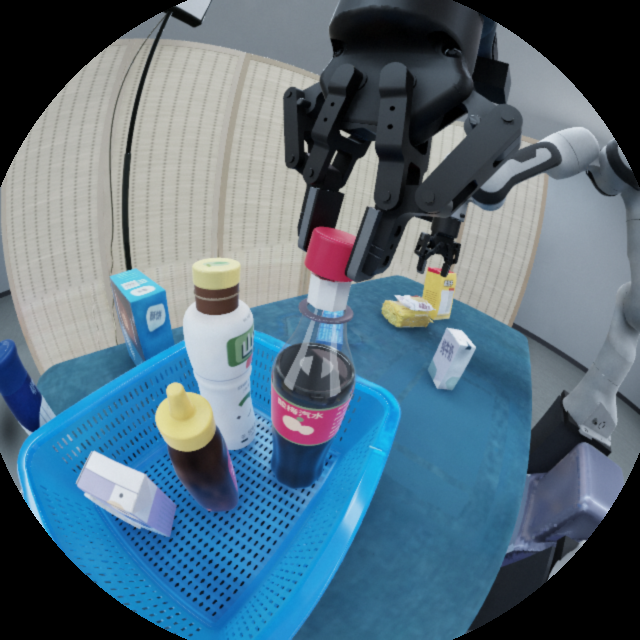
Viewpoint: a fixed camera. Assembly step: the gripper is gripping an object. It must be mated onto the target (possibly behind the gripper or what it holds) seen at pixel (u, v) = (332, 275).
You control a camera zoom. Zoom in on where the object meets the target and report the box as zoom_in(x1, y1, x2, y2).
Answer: zoom_in(290, 200, 390, 300)
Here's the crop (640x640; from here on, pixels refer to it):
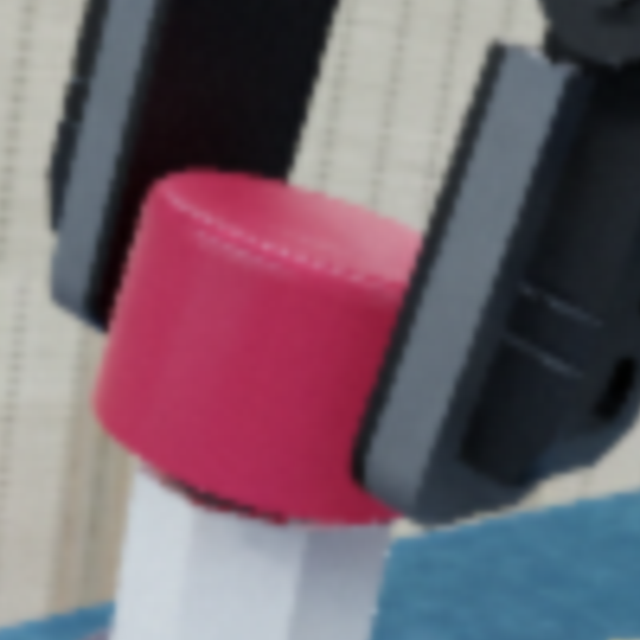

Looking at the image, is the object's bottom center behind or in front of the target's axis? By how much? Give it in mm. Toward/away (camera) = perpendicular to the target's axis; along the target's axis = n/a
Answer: in front, 3.0 mm

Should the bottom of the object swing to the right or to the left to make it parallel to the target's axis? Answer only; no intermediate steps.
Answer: right

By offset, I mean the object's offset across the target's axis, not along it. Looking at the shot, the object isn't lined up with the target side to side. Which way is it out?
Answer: Left

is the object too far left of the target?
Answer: yes

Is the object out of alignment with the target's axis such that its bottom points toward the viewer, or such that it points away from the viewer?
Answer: away

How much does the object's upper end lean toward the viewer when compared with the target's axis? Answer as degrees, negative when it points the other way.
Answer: +5
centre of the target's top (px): [271, 481]
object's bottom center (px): [257, 439]
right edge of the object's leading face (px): [419, 491]
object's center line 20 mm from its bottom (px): [327, 228]
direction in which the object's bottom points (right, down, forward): [-0.27, 0.79, 0.54]
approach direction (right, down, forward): [-0.15, 0.87, 0.47]
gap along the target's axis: 4.5 mm
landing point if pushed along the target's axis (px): [248, 487]
